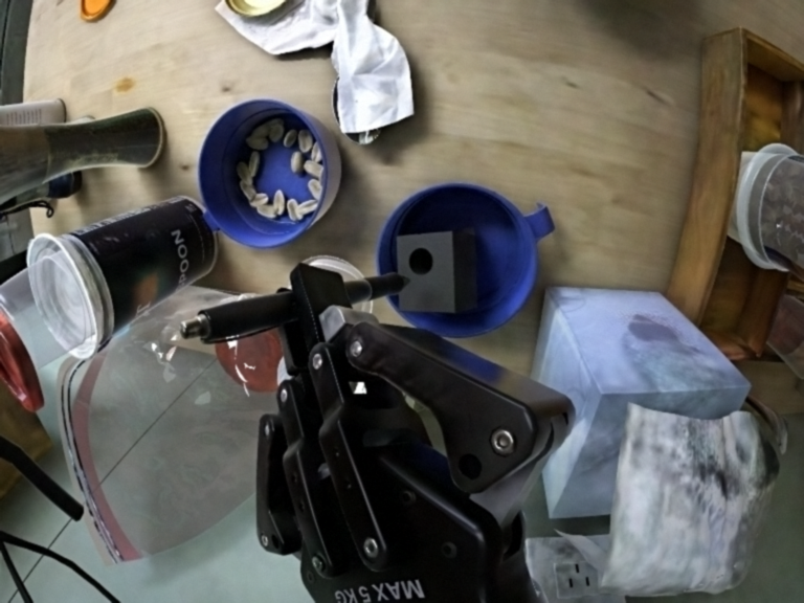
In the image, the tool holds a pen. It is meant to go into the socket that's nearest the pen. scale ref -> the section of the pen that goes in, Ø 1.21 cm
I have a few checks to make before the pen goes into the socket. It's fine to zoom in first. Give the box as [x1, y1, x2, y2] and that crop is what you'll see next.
[340, 220, 460, 340]
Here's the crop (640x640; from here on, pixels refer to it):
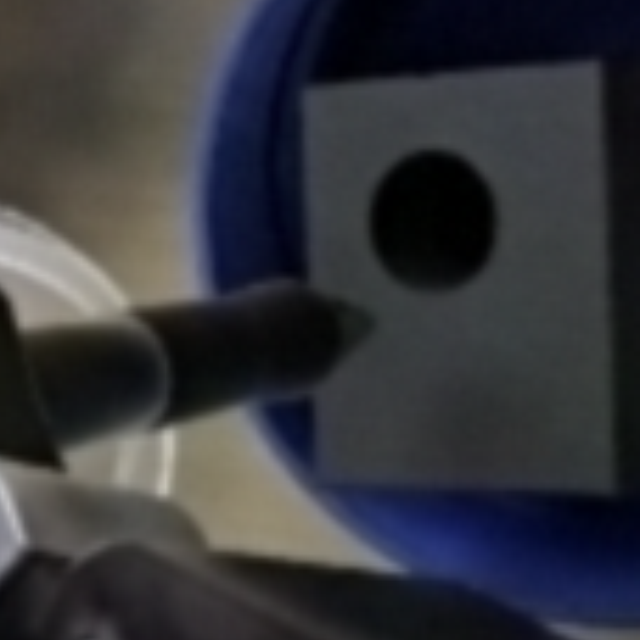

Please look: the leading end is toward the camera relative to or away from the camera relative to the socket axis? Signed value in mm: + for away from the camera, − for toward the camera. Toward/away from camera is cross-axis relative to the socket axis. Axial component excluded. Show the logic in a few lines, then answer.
Leading end at [364, 322], socket at [431, 222]
Gap along the axis ≈ 18.2 mm
Pushed straight in, it lands at [447, 316]
Its miss has a component of 11.7 px toward the camera
Scale that way ≈ 7.5 px/mm
Offset = 11.7 / 7.5 = 1.6 mm
Final answer: -1.6

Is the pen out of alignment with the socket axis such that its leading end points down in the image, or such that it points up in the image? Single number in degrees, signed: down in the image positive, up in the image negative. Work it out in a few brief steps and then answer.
Leading end at [364, 322]
50 mm back along its center line: [91, 380]
If it were straight, that would be at [63, 347]
The difference has a component of 33.5 px down in the image
At about 11.4 px/mm, that's 33.5 / 11.4 = 2.9 mm
Its tail end leans asin(2.9 / 50) = 3° that way, so its leading end points up in the image
Final answer: -3

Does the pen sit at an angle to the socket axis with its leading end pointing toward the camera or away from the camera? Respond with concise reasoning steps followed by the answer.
Leading end at [364, 322]
50 mm back along its center line: [91, 380]
If it were straight, that would be at [63, 347]
The difference has a component of 24.7 px toward the camera
At about 8.78 px/mm, that's 24.7 / 8.78 = 2.8 mm
Its tail end leans asin(2.8 / 50) = 3° that way, so its leading end points away from the camera
Final answer: away

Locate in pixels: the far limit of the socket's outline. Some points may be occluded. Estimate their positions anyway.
[369, 225]

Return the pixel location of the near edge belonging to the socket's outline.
[496, 218]

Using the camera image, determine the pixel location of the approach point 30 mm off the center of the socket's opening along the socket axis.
[287, 222]

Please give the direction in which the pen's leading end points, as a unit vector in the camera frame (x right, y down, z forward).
[0.49, -0.15, 0.86]

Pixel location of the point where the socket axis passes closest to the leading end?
[348, 222]
